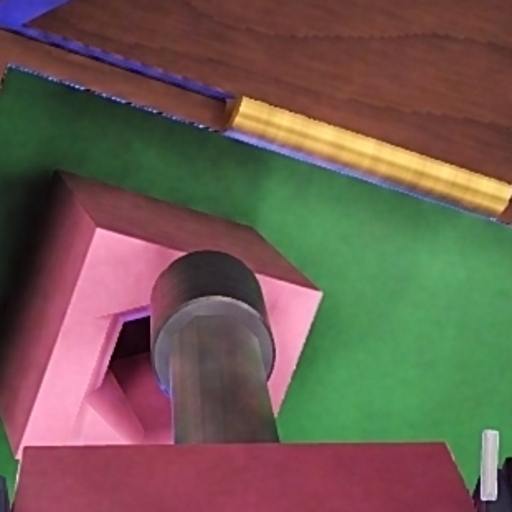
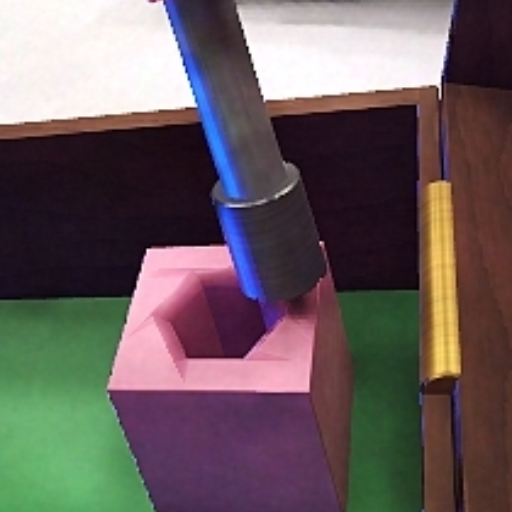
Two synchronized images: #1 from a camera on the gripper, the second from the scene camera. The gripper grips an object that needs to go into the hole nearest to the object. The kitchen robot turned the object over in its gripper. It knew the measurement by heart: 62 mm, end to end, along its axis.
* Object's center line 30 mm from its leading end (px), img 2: (218, 66)
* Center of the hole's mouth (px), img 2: (218, 311)
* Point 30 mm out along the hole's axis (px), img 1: (255, 503)
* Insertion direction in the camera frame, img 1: [-0.26, -0.23, 0.94]
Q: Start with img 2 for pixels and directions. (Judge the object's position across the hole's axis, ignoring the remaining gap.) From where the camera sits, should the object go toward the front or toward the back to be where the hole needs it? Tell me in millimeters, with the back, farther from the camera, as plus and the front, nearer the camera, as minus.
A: +2.2 mm
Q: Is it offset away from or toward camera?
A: Toward
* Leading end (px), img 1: (206, 303)
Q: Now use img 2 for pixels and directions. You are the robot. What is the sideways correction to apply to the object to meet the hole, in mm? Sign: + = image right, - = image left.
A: -9.5 mm
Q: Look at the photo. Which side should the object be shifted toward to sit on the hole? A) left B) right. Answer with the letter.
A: A
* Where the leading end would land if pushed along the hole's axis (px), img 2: (291, 304)
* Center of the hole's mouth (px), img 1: (171, 375)
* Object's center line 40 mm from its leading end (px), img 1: (231, 489)
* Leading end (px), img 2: (284, 277)
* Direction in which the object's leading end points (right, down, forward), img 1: [-0.04, -0.26, 0.97]
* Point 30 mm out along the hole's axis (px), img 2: (162, 132)
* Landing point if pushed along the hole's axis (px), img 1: (194, 288)
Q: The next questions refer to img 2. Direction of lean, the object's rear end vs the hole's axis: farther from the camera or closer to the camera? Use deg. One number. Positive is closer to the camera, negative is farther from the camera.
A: -12
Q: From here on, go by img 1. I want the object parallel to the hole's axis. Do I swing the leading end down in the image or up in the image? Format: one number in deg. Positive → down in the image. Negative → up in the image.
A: 1
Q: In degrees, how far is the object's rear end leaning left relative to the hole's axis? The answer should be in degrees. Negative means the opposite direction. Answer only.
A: 12
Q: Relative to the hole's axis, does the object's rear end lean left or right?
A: Left
